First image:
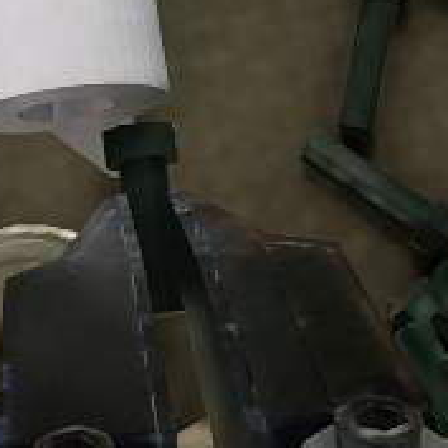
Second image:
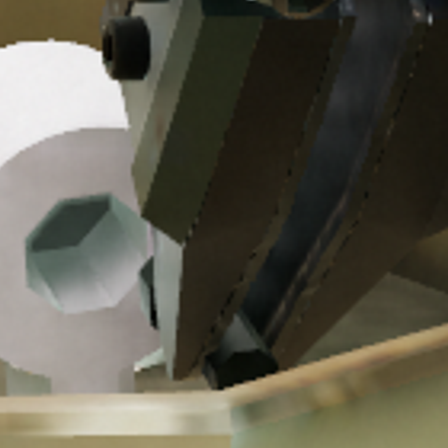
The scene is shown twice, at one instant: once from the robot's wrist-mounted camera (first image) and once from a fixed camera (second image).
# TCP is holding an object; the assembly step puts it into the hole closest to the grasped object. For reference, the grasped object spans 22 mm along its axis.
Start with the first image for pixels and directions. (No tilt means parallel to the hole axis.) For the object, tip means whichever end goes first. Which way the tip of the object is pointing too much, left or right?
It points too much to the right.
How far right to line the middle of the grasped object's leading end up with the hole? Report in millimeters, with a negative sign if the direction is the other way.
-8.3
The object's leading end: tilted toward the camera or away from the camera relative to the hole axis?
away
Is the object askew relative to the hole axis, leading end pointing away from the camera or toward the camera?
away
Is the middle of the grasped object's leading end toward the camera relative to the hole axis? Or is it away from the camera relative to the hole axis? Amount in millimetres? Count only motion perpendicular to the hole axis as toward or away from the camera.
away, 1.8 mm
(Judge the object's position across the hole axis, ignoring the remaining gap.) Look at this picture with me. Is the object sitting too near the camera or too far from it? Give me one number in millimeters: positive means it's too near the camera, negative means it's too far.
-1.8 mm
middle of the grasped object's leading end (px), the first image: (138, 130)
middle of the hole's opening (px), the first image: (65, 110)
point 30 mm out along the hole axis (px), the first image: (99, 369)
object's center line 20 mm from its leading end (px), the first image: (159, 300)
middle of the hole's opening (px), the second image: (86, 253)
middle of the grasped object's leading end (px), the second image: (185, 282)
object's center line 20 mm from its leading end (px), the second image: (243, 373)
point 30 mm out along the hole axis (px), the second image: (177, 400)
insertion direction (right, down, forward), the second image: [-0.26, -0.40, 0.88]
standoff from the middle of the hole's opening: 3.3 mm
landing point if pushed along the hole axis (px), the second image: (175, 267)
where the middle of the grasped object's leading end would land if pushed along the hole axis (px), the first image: (134, 103)
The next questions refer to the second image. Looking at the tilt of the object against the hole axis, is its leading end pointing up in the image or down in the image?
down
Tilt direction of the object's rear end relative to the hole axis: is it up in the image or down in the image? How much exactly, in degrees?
up, 2 degrees
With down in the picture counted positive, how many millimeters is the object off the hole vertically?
2.4 mm
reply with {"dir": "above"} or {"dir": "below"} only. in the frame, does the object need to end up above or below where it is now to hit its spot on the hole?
{"dir": "above"}
